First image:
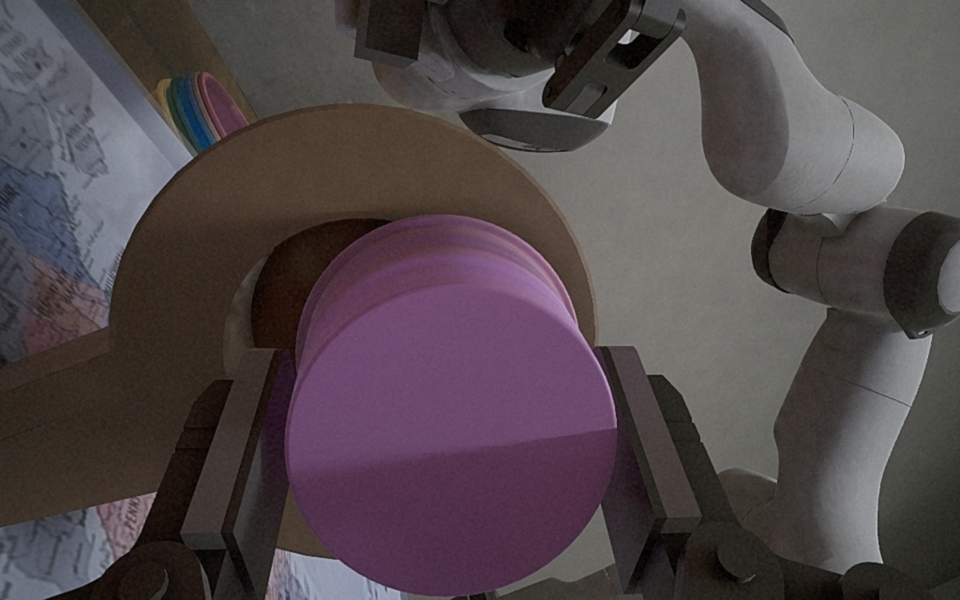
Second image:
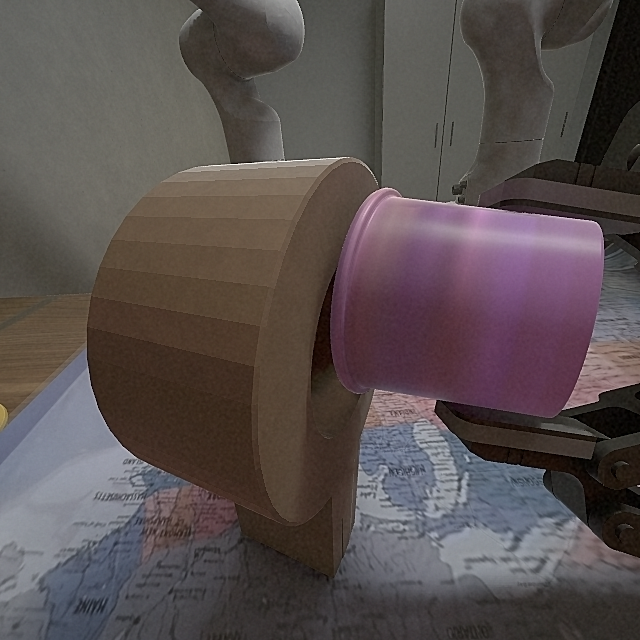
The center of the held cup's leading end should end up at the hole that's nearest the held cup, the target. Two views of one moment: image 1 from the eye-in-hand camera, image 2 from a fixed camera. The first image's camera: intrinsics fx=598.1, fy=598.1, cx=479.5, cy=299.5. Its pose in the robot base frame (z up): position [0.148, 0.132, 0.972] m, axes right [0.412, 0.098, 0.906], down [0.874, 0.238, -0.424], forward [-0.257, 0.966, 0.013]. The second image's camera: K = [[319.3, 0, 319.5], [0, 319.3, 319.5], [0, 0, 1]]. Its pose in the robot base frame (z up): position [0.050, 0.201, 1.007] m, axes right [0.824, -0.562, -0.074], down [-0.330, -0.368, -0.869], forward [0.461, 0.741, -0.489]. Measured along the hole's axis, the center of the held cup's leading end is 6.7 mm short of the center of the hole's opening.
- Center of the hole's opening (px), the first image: [367, 355]
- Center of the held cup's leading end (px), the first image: [441, 355]
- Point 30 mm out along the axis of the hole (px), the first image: [360, 406]
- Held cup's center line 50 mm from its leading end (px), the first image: [454, 438]
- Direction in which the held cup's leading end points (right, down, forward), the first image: [-0.11, -0.18, 0.98]
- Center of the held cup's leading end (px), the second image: [374, 294]
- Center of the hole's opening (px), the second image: [352, 341]
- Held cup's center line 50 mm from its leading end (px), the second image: [549, 319]
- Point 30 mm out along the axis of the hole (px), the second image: [438, 357]
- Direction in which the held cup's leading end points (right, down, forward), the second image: [-0.87, -0.17, 0.46]
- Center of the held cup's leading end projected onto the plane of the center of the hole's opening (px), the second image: [356, 292]
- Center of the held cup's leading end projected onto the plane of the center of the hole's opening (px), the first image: [439, 346]

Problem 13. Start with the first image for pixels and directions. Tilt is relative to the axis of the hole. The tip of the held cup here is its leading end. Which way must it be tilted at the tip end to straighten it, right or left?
left

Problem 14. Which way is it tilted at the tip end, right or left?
right

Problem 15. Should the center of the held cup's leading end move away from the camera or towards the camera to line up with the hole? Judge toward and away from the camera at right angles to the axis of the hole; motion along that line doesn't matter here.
Away

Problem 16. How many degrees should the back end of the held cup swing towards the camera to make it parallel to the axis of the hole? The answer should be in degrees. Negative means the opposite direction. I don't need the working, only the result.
-5

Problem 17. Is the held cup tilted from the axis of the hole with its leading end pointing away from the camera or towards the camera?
Away

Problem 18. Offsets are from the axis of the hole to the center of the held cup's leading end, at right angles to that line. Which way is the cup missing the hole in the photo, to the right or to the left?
It's missing it to the right.

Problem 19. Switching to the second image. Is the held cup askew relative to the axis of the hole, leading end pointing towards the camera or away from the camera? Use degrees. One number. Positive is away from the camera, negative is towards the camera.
4
